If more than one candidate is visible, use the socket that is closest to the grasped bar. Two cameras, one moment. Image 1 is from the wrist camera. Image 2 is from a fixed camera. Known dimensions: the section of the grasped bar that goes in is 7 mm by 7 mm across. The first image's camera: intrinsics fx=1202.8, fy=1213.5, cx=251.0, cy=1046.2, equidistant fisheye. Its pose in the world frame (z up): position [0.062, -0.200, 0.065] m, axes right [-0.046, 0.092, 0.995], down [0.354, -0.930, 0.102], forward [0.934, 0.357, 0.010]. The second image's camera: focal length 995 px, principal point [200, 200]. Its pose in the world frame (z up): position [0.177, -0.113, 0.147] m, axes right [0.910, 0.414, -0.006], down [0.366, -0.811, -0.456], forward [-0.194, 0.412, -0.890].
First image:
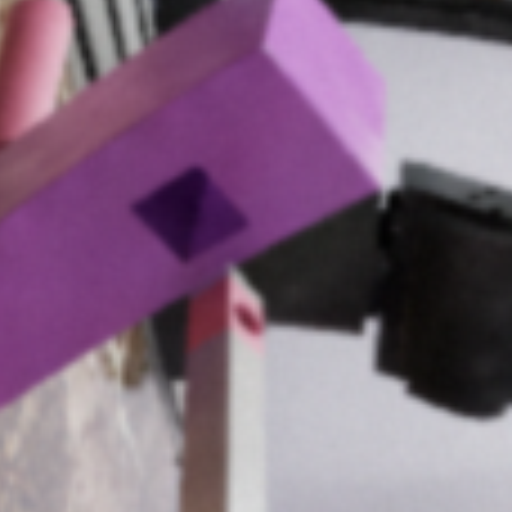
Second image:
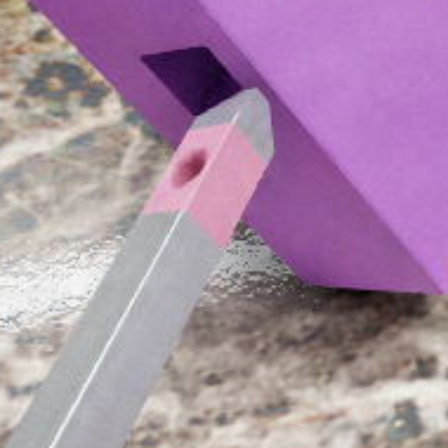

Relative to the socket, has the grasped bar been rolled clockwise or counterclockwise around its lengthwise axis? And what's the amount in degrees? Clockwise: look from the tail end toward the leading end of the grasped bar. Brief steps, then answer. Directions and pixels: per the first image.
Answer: Across its leading end, its midline runs from [215, 281] to [236, 267]
Matched to the socket, that would run from [215, 281] to [237, 267]
So it's rolled about 2° counterclockwise
So: Counterclockwise, 2 degrees
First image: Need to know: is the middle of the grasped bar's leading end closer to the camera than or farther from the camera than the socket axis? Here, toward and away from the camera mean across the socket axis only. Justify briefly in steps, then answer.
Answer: The first image: leading end at [226, 274], socket at [190, 215]
The second image: leading end at [255, 96], socket at [199, 83]
Let g be the gap along the axis, d the offset away from the first image's camera, and s the offset to the right in the first image
s ≈ 6.6 mm
In the first image it looks 7.0 mm out along the axis: 0.51 g + 0.86 d - 0.03 s = 7.0
In the second image it looks -1.8 mm out along the axis: 0.86 g - 0.06 d - 0.5 s = -1.8
Solving: g = 2.2 mm, d = 7.0 mm
So: Farther
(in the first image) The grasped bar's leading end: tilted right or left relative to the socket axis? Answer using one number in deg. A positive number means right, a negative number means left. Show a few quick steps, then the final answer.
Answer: Leading end at [226, 274]
30 mm back along its center line: [223, 405]
If it were straight, that would be at [199, 405]
The difference has a component of 23.8 px right
At about 8.4 px/mm, that's 23.8 / 8.4 = 2.8 mm
Its tail end leans asin(2.8 / 30) = 5° that way, so its leading end points left
So: -5
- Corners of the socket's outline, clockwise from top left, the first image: [128, 207], [197, 164], [251, 224], [183, 264]
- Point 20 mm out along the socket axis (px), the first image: [169, 293]
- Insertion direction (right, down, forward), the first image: [0.09, -0.93, 0.36]
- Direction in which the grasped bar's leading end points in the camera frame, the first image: [0.00, -0.93, 0.36]
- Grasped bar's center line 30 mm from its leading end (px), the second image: [137, 312]
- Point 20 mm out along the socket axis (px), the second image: [125, 218]
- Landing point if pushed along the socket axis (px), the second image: [263, 81]
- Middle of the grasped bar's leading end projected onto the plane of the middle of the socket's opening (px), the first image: [228, 266]
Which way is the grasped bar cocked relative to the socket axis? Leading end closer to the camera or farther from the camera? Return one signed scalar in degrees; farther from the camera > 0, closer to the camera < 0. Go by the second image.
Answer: +5
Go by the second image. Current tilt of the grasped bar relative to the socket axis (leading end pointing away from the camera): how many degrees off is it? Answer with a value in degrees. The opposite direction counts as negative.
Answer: +5
